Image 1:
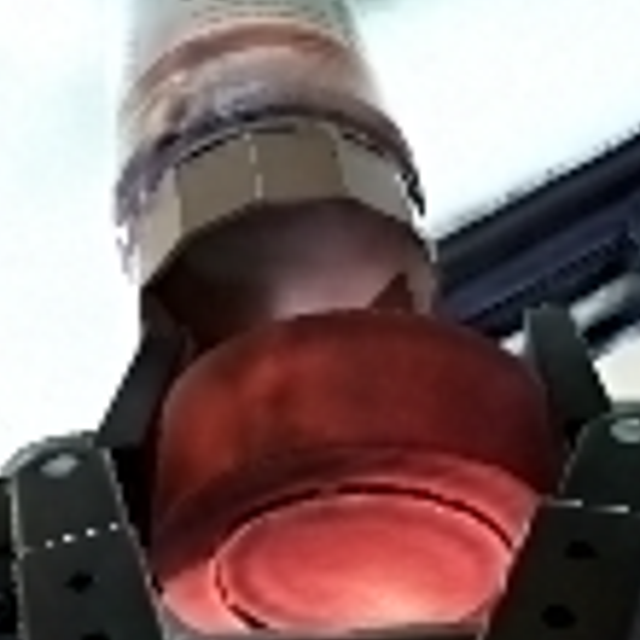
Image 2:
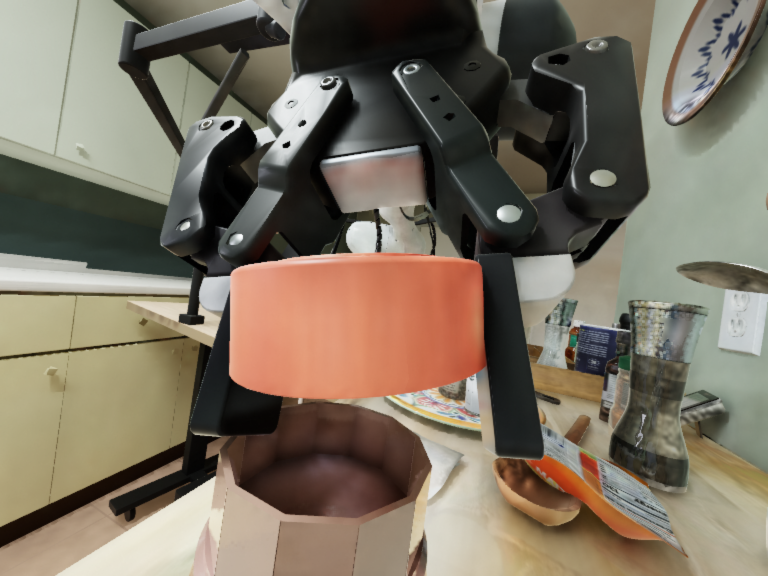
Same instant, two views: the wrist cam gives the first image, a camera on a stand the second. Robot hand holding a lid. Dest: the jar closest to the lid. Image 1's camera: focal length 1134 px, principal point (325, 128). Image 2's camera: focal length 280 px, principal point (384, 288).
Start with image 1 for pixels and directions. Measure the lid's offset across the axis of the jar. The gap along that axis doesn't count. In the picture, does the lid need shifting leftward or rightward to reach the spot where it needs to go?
It needs shifting leftward.
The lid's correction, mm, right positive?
-5.3 mm
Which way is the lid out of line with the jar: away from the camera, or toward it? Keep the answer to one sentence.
It is out of line away from the camera.
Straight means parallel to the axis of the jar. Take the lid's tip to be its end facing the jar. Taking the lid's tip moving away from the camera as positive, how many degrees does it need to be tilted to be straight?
2°
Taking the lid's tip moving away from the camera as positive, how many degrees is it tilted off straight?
-2°
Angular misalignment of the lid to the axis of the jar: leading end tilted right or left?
right
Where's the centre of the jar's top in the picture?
(291, 316)
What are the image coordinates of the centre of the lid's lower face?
(356, 440)
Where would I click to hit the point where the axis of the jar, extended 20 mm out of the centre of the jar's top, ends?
(312, 416)
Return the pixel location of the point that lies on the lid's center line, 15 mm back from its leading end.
(360, 538)
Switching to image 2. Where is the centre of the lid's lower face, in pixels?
(363, 353)
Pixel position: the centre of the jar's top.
(332, 442)
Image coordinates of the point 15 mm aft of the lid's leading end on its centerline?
(361, 289)
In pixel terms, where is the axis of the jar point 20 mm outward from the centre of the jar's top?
(343, 362)
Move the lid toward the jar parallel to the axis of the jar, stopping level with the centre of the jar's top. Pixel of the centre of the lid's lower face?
(349, 453)
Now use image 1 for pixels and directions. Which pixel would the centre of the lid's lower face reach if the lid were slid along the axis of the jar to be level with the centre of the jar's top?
(327, 320)
